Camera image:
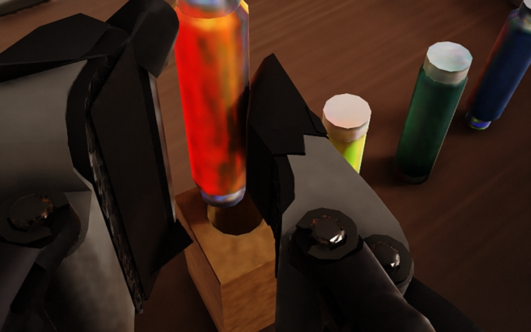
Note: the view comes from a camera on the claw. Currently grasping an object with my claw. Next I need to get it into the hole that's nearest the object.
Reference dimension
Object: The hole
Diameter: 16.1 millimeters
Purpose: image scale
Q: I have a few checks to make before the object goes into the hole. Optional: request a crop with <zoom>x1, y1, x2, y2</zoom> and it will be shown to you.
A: <zoom>70, 0, 390, 320</zoom>
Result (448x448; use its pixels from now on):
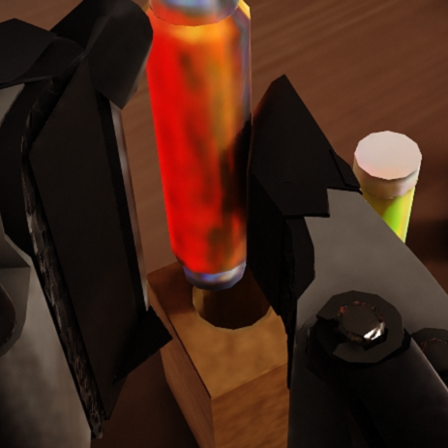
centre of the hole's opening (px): [232, 293]
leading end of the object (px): [214, 266]
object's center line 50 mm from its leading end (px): [197, 43]
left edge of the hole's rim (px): [191, 296]
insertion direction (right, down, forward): [-0.03, 0.60, 0.80]
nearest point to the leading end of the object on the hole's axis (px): [232, 277]
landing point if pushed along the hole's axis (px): [215, 282]
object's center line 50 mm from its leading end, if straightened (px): [200, 63]

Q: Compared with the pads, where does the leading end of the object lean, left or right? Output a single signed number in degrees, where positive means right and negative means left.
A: 0

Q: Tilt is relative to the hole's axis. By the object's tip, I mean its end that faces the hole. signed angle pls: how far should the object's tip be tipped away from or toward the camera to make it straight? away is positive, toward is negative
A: +5°

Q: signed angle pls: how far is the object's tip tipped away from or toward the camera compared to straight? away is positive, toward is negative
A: -5°

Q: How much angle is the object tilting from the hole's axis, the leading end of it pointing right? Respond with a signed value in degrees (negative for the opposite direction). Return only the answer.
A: 0

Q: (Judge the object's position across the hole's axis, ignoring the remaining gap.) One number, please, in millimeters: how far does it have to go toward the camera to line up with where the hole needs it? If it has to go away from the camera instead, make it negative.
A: +3 mm
